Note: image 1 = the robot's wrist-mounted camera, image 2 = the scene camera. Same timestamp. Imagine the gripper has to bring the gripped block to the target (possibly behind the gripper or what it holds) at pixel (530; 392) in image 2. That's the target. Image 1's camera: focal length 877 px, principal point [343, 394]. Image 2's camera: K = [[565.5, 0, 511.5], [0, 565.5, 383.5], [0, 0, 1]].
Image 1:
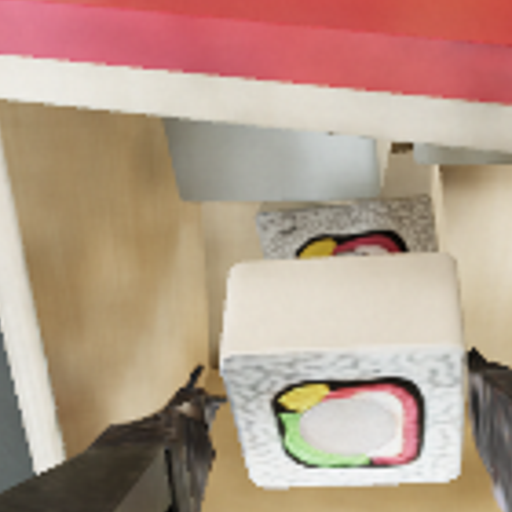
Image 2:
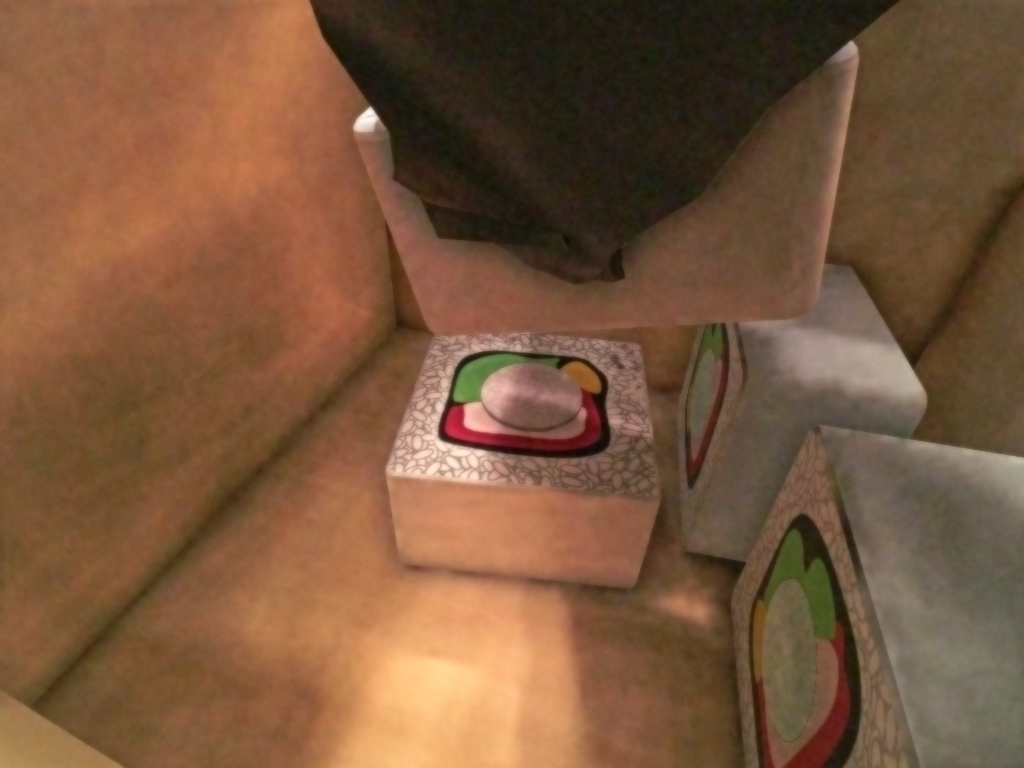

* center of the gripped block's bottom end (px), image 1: [348, 326]
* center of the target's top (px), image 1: [354, 286]
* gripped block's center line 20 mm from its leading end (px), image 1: [349, 418]
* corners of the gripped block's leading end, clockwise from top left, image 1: [226, 256], [458, 244], [451, 384], [260, 392]
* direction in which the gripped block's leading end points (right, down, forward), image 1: [0.00, -0.81, 0.59]
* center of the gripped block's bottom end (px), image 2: [616, 240]
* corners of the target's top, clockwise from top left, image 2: [436, 320], [639, 335], [664, 494], [382, 469]
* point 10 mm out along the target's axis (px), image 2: [534, 338]
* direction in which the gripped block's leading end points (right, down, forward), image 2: [0.22, 0.73, 0.65]
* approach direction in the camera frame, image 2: [-0.03, 0.78, 0.62]
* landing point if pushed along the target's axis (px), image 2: [589, 413]
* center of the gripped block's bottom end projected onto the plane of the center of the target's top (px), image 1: [364, 246]
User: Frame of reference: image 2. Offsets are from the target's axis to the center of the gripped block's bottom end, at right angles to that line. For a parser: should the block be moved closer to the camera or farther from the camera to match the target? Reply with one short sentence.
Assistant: It should be moved farther from the camera.
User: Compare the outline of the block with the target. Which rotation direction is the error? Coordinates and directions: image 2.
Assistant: Clockwise
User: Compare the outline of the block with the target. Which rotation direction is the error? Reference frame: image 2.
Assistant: Clockwise
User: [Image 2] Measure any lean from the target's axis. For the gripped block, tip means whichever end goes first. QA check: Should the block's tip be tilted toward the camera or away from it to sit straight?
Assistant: The tip should be tilted 5° toward the camera.
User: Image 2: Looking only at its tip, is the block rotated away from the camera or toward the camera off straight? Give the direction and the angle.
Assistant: Away from the camera, 5°
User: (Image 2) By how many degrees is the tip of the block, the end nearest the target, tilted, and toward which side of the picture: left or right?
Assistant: 14° to the right
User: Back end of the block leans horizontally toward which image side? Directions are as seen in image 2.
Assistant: Left
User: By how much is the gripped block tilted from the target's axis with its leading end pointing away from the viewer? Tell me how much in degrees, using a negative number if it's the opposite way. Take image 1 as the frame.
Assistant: -12
